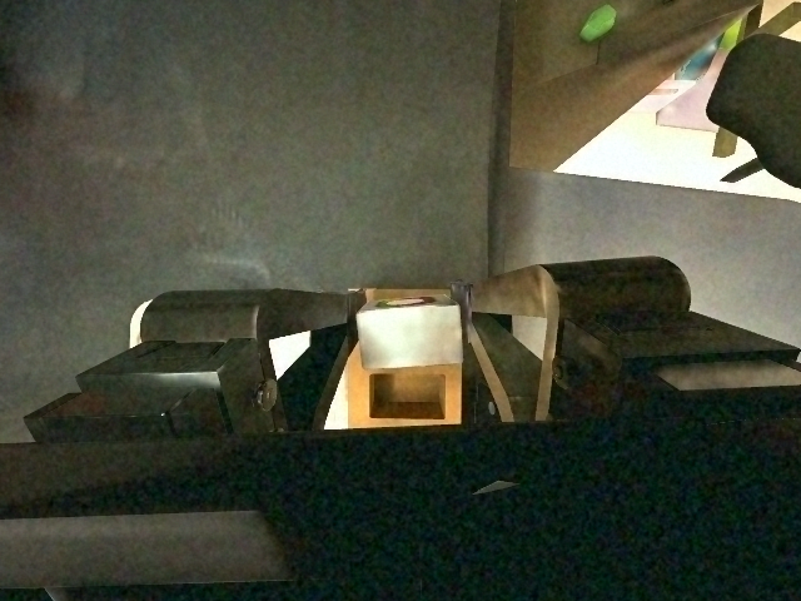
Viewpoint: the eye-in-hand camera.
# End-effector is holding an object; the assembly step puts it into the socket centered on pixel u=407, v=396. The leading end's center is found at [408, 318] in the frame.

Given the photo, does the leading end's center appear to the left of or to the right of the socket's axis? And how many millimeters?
right, 0.2 mm
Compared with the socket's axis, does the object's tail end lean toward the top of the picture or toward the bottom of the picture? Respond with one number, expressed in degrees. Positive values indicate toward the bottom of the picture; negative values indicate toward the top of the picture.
6
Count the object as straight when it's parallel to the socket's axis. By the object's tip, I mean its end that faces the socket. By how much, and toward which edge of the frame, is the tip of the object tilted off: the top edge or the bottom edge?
6° toward the top edge
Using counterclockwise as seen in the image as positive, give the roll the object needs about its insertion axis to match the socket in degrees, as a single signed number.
-5
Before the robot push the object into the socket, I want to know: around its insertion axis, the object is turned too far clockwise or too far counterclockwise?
Too far counterclockwise
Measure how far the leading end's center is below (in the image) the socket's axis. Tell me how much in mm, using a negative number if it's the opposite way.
-42.4
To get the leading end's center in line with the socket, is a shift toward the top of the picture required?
no
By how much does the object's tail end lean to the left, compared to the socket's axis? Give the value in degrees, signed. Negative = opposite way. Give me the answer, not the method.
1
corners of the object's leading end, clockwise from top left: [367, 300], [445, 293], [448, 336], [372, 342]
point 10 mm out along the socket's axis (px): [407, 404]
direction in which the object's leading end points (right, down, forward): [0.02, -0.13, 0.99]
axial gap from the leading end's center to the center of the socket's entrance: 9.6 mm
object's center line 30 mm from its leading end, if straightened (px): [409, 326]
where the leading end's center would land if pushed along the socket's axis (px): [407, 316]
